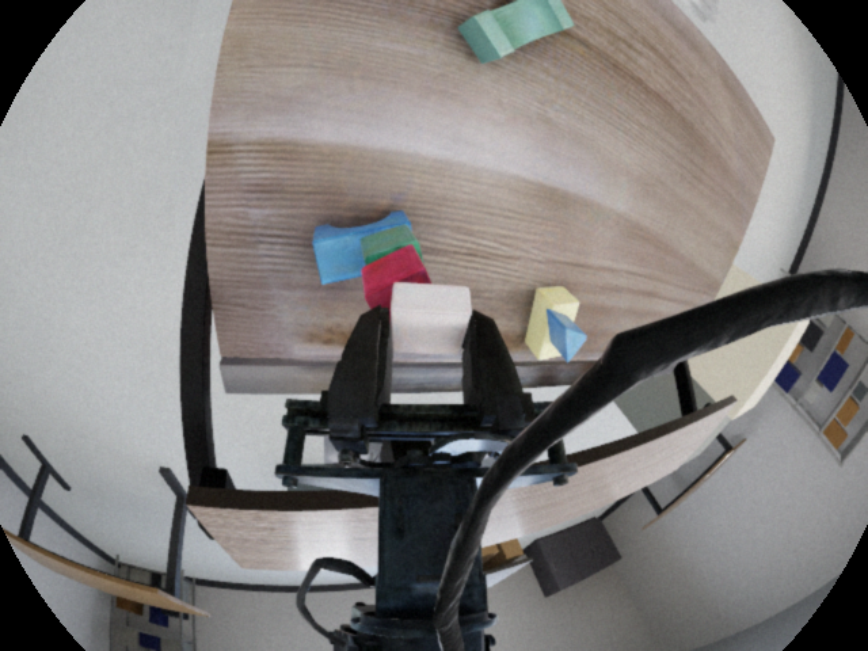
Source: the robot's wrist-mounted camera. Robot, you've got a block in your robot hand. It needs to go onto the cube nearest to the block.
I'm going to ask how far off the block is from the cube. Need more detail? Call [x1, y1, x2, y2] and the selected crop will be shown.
[280, 210, 490, 420]
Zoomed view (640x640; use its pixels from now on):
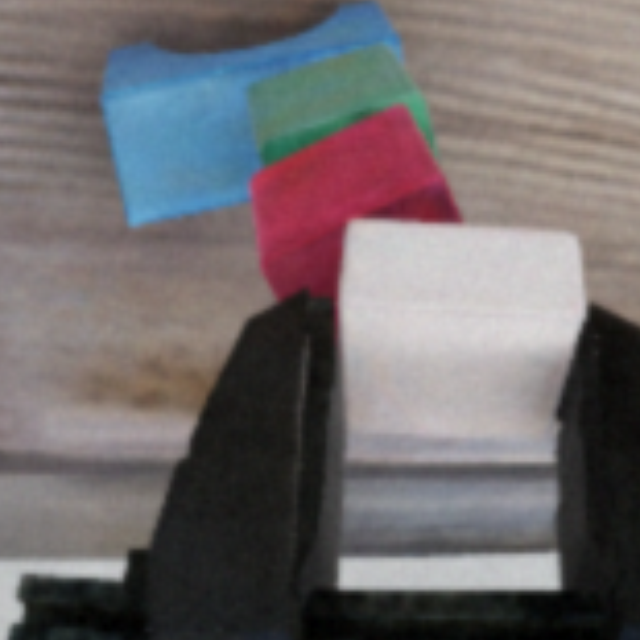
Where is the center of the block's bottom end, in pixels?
[454, 293]
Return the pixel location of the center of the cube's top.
[389, 298]
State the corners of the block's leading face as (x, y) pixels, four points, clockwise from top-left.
[346, 214], [578, 228], [546, 359], [347, 349]
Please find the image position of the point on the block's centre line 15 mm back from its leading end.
[453, 380]
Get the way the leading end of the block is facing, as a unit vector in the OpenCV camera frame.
[0.00, -0.80, 0.60]
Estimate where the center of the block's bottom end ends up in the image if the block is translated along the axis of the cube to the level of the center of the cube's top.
[441, 264]
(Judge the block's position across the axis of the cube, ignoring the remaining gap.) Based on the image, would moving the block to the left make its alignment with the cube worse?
No
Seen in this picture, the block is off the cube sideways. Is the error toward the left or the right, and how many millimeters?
Toward the right, 9.1 mm
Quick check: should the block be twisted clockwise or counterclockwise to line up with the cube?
counterclockwise
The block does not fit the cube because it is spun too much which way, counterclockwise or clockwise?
clockwise
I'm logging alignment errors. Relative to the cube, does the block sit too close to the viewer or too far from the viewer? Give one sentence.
It sits too close to the viewer.
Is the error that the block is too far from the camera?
No
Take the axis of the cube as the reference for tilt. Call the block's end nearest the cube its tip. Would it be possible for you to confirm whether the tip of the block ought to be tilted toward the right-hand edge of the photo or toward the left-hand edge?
It ought to be tilted toward the left-hand edge.
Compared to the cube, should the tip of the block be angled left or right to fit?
Left.
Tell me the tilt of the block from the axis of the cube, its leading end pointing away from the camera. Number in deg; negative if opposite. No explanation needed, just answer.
-12.8
